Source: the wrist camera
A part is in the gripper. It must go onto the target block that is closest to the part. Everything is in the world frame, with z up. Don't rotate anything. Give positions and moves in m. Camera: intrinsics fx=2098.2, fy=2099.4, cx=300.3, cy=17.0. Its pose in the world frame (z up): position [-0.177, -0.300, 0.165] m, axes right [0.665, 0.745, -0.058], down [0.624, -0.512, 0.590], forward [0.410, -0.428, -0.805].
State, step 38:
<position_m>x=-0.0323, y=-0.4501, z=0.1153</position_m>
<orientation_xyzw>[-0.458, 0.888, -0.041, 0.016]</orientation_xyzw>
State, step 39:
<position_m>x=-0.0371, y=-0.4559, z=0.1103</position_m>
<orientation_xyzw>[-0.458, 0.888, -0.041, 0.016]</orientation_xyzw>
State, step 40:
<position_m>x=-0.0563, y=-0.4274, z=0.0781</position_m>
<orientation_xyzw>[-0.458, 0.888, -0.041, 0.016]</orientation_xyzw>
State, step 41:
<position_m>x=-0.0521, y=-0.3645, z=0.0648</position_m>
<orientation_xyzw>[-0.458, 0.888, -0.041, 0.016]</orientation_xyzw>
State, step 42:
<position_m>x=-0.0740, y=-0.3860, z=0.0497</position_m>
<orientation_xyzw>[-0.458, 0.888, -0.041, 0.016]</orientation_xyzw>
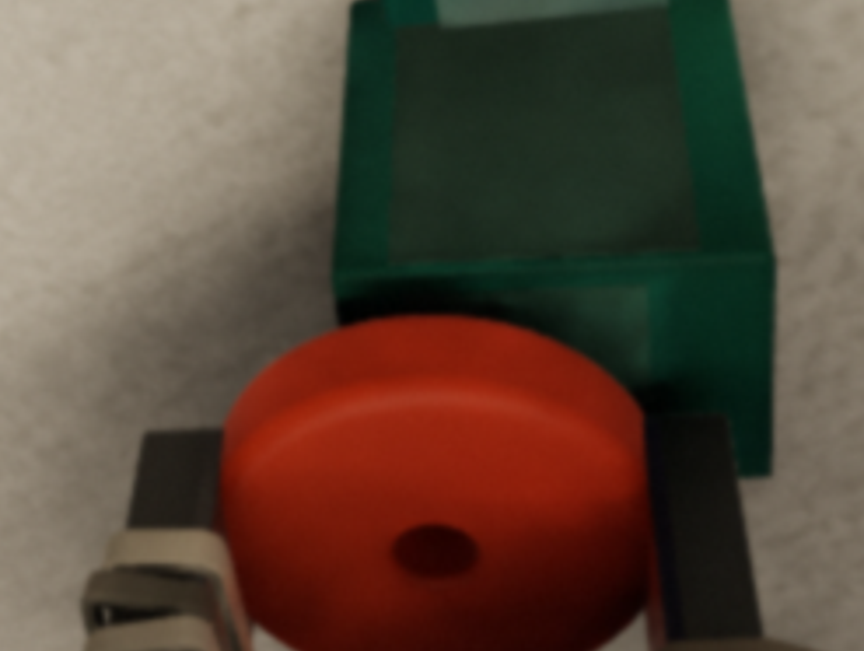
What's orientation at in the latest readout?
[-0.458, 0.888, -0.041, 0.016]
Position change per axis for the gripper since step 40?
x=-0.0177, y=0.0414, z=-0.0284
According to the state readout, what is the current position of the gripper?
x=-0.0740, y=-0.3860, z=0.0497
